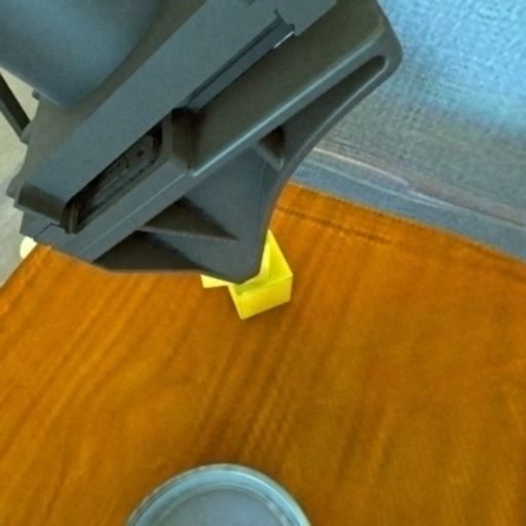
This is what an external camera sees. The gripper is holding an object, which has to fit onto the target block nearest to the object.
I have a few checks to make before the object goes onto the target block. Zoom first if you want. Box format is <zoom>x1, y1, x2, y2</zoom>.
<zoom>150, 170, 350, 370</zoom>
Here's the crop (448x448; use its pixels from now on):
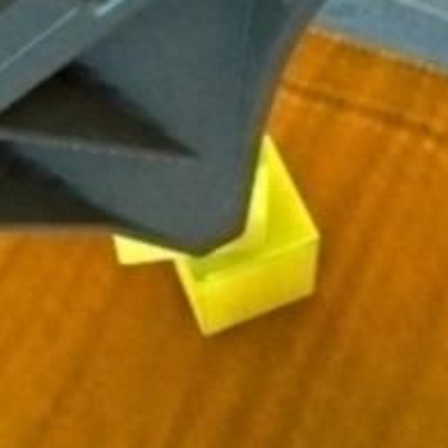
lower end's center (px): x=189, y=199
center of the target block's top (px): x=234, y=205
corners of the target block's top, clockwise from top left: x=148, y=173, x=268, y=131, x=322, y=237, x=196, y=286
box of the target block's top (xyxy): [148, 131, 322, 286]
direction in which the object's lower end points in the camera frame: [0.01, 0.55, 0.83]
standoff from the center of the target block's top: 6.4 mm
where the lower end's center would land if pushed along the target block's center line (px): x=191, y=214
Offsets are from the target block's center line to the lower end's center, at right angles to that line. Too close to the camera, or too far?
Too close.
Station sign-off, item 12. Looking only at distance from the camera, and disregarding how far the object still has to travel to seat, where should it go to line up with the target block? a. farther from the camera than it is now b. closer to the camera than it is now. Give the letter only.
a
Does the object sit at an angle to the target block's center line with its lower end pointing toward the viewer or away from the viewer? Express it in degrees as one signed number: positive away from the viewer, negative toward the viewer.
-4.3
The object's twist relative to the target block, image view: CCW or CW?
CW
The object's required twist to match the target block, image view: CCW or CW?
CCW
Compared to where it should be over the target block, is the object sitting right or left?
left
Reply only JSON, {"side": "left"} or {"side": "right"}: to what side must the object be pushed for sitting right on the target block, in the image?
{"side": "right"}
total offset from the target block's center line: 9.6 mm
